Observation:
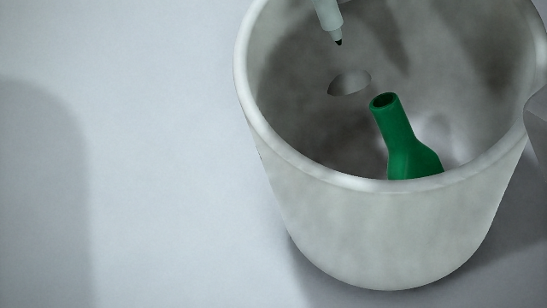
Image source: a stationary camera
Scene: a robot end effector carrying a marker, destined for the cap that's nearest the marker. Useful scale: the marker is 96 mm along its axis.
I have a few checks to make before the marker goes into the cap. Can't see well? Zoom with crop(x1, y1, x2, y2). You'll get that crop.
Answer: crop(210, 0, 440, 230)
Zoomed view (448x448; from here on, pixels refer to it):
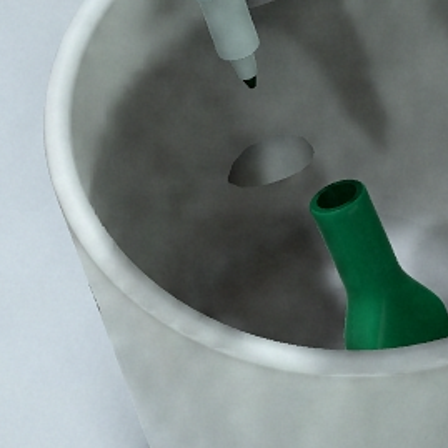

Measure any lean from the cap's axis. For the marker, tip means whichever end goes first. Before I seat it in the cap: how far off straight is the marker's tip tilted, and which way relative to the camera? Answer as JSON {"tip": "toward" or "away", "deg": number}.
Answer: {"tip": "away", "deg": 8.2}

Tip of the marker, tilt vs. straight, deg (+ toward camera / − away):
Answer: -8.2°

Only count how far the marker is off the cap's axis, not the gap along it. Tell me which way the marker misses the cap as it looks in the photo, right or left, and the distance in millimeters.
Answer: Left, 5.4 millimeters

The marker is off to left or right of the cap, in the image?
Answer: Left

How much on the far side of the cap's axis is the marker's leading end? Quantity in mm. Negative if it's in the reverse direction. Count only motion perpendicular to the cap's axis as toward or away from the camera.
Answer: -4.1
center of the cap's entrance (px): (336, 196)
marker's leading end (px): (253, 88)
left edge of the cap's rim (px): (316, 204)
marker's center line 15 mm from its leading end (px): (226, 14)
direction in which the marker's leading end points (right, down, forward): [0.31, 0.73, 0.61]
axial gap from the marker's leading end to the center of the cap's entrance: 27.0 mm
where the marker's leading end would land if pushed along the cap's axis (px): (312, 219)
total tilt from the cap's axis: 9.0°
